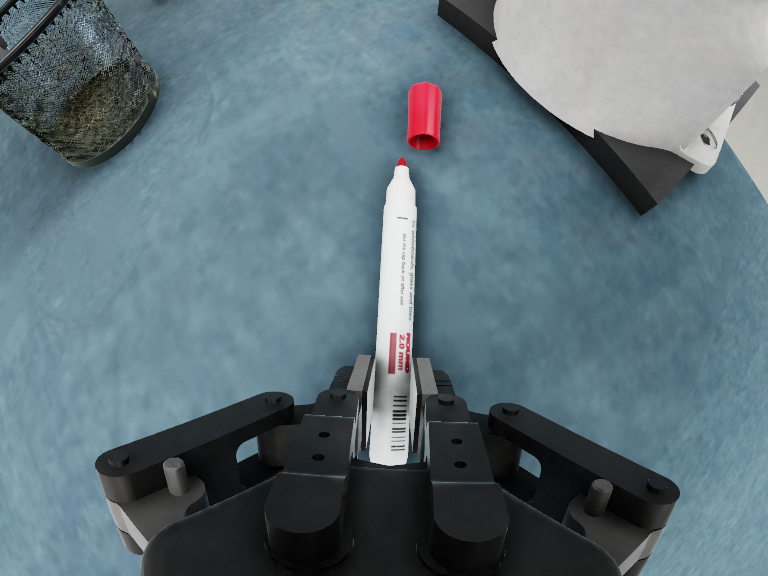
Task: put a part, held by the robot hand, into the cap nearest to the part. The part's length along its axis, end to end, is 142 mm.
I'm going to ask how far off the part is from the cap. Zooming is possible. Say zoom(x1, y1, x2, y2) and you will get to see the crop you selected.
zoom(350, 120, 450, 220)
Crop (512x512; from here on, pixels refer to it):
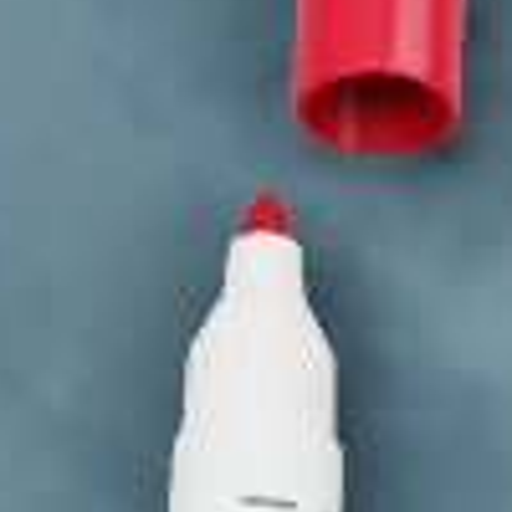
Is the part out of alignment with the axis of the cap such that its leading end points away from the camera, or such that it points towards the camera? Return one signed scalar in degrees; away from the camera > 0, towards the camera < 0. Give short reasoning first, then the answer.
If it were straight, the part would be seen about 59° from end-on
It's seen about 58° from end-on
Its rear end leans 59 - 58 = 1° towards the camera, so its leading end points away from the camera
So: 1
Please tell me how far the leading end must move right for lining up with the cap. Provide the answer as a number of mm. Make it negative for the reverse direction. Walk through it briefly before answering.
Leading end at x=267, y=195, cap at x=376, y=113
Gap along the axis ≈ 8.5 mm
Pushed straight in, it lands at x=272, y=118
Its miss has a component of 103.2 px left
Scale that way ≈ 10.78 px/mm
Offset = 103.2 / 10.78 = 9.6 mm
So: 9.6
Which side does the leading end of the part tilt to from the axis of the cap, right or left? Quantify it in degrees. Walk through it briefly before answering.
Leading end at x=267, y=195
20 mm back along its center line: x=260, y=387
If it were straight, that would be at x=254, y=389
The difference has a component of 5.5 px right
At about 11.41 px/mm, that's 5.5 / 11.41 = 0.5 mm
Its rear end leans asin(0.5 / 20) = 1° that way, so its leading end points left
So: left, 1°
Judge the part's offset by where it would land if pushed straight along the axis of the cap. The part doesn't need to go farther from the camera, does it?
No, it doesn't.
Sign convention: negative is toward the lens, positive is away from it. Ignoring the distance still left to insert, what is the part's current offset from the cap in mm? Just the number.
1.9
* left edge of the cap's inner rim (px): x=304, y=109
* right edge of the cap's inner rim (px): x=448, y=118
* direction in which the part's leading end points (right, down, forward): [0.05, -0.97, 0.23]
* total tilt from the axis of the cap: 2°
